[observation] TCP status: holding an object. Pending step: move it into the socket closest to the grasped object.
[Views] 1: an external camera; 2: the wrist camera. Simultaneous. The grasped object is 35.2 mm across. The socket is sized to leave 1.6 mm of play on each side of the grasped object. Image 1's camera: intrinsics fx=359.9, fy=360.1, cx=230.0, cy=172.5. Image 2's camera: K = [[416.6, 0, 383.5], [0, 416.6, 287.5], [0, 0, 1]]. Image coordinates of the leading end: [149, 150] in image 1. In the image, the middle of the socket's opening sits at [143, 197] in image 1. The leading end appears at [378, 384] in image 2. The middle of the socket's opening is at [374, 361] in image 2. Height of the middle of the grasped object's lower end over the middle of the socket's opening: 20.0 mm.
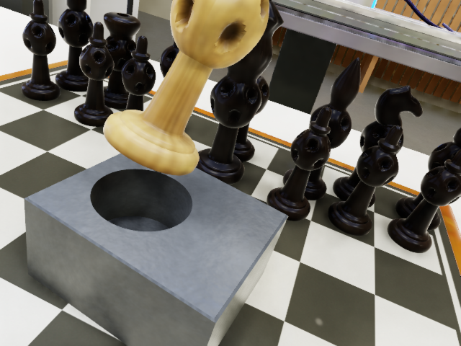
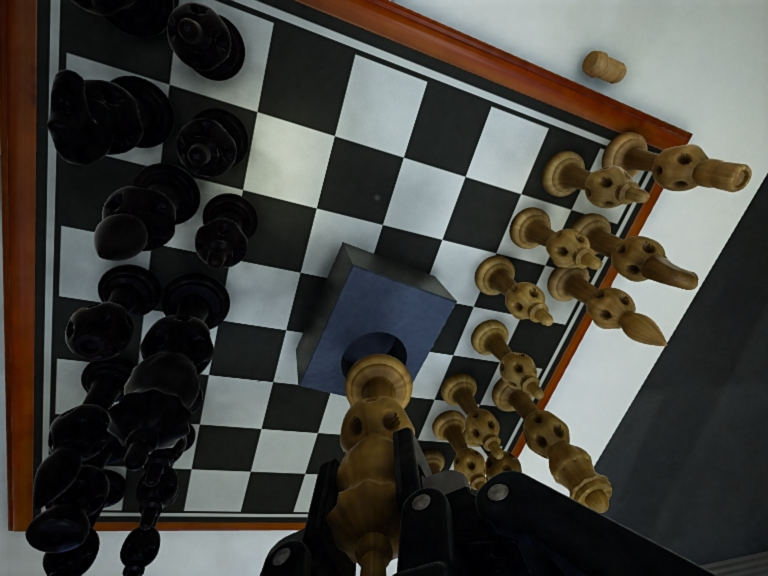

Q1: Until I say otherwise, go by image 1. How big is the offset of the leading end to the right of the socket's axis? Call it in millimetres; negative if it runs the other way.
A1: -0.5
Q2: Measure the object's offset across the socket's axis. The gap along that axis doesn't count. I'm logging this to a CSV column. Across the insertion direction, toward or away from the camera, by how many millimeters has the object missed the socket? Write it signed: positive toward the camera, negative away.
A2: -2.0
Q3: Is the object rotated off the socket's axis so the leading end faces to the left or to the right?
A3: Left
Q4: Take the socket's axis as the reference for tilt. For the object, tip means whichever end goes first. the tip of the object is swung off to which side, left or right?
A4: left
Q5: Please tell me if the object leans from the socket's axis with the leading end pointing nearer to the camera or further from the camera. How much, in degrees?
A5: Nearer, 11°
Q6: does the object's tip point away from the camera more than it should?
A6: no
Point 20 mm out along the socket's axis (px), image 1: [150, 153]
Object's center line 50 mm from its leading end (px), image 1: [213, 18]
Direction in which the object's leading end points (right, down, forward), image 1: [-0.48, 0.83, 0.28]
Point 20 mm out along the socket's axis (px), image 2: [382, 382]
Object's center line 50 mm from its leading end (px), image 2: [377, 434]
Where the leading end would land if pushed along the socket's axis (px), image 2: [371, 363]
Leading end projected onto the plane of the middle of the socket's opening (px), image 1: [142, 193]
